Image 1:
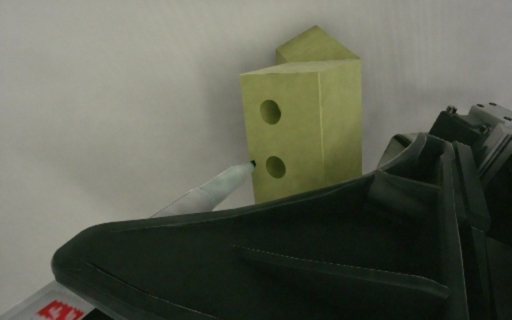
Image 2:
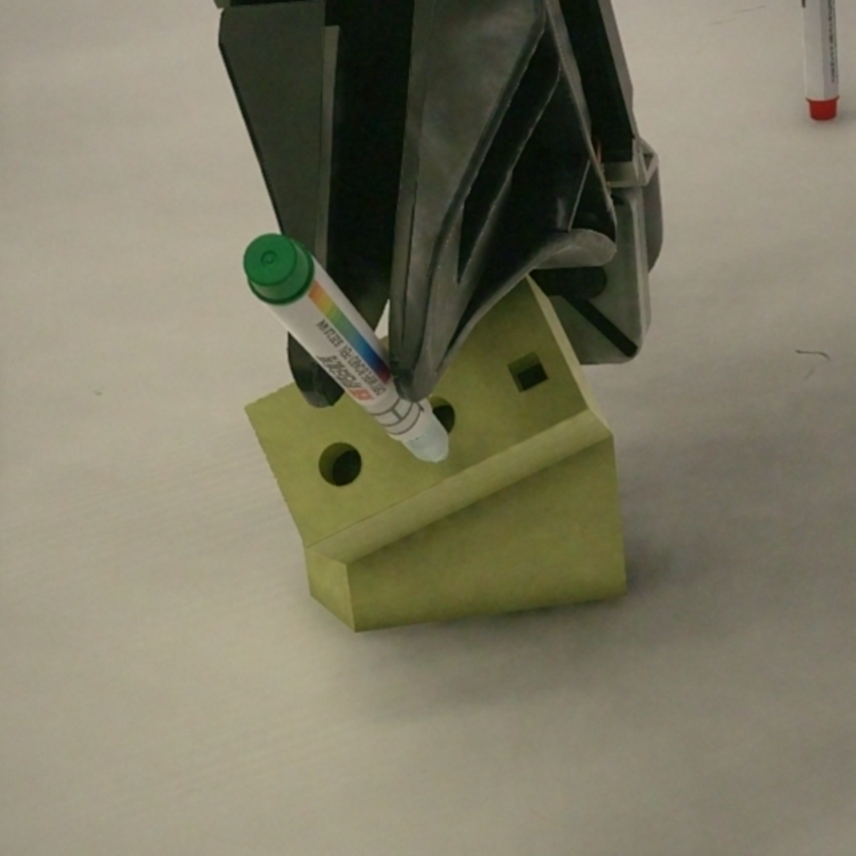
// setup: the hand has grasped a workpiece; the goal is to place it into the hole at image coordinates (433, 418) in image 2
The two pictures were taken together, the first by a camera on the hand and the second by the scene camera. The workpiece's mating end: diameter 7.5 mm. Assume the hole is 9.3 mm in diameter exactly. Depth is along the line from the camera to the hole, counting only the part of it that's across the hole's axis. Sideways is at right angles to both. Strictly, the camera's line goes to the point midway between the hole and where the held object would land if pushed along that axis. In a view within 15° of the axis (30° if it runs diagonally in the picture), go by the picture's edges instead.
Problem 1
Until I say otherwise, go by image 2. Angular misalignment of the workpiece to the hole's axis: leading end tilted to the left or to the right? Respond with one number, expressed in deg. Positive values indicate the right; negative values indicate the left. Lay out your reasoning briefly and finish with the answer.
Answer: Leading end at (441,456)
50 mm back along its center line: (387,394)
If it were straight, that would be at (388,419)
The difference has a component of 1.3 px to the left
At about 5.25 px/mm, that's 1.3 / 5.25 = 0.2 mm
Its rear end leans asin(0.2 / 50) = 0° that way
Final answer: 0
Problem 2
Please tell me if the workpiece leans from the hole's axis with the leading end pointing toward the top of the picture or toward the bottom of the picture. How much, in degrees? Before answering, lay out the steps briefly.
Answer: Leading end at (441,456)
50 mm back along its center line: (387,394)
If it were straight, that would be at (388,419)
The difference has a component of 25.5 px toward the top of the picture
At about 5.31 px/mm, that's 25.5 / 5.31 = 4.8 mm
Its rear end leans asin(4.8 / 50) = 6° that way, so its leading end points toward the bottom of the picture
Final answer: Down, 6 degrees
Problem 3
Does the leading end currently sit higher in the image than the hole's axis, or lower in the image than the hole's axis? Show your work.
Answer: Leading end at (441,456), hole at (433,418)
Gap along the axis ≈ 2.0 mm
Pushed straight in, it lands at (443,457)
Its miss has a component of 39.7 px toward the bottom of the picture
Scale that way ≈ 4.81 px/mm
Offset = 39.7 / 4.81 = 8.3 mm
Final answer: Lower
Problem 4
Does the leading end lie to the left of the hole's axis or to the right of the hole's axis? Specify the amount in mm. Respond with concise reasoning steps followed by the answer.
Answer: Leading end at (441,456), hole at (433,418)
Gap along the axis ≈ 2.0 mm
Pushed straight in, it lands at (443,457)
Its miss has a component of 10.5 px to the right
Scale that way ≈ 4.77 px/mm
Offset = 10.5 / 4.77 = 2.2 mm
Final answer: Right, 2.2 mm
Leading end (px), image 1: (254,162)
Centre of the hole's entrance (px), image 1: (275,167)
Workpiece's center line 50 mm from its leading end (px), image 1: (162,229)
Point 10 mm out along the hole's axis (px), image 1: (260,176)
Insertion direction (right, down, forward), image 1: [0.60, -0.33, 0.73]
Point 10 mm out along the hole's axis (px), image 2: (423,410)
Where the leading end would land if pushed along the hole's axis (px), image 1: (257,161)
